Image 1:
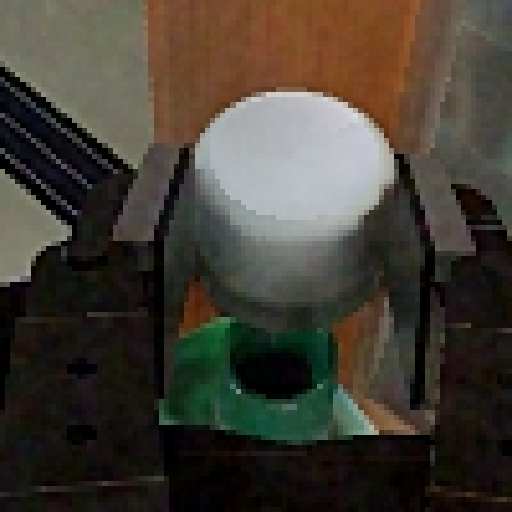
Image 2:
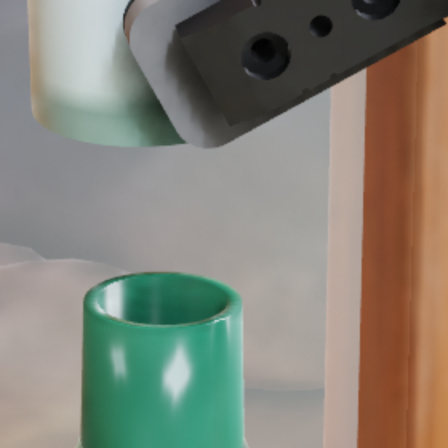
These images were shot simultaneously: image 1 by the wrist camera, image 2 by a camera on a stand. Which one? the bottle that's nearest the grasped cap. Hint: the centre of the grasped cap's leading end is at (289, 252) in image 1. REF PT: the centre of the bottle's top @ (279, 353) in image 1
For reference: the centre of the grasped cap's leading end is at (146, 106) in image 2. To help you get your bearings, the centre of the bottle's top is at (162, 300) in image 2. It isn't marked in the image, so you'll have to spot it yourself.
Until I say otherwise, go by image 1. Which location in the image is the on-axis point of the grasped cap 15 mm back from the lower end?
(292, 193)
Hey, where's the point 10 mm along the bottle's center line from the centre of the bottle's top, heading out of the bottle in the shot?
(281, 324)
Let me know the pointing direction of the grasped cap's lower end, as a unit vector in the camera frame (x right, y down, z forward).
[-0.03, 0.69, 0.72]
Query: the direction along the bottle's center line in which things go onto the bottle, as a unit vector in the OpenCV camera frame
[-0.05, 0.67, 0.74]
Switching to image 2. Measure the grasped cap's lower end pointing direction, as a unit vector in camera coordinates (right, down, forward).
[0.02, 0.91, 0.41]
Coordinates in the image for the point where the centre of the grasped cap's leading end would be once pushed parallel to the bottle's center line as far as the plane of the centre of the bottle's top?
(145, 300)
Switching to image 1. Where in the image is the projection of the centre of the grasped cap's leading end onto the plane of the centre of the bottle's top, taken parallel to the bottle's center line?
(281, 342)
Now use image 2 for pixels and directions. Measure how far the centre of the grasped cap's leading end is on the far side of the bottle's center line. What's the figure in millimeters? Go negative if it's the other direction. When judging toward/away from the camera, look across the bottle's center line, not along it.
0.0
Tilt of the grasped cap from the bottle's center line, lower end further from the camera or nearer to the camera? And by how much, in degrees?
1.2 deg further
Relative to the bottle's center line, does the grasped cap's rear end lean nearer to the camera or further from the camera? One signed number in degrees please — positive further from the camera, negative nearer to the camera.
-1.2
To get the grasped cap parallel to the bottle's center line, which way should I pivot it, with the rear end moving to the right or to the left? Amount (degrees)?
1.5 deg right
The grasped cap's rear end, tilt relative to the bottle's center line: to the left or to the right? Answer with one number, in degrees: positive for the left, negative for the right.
1.5
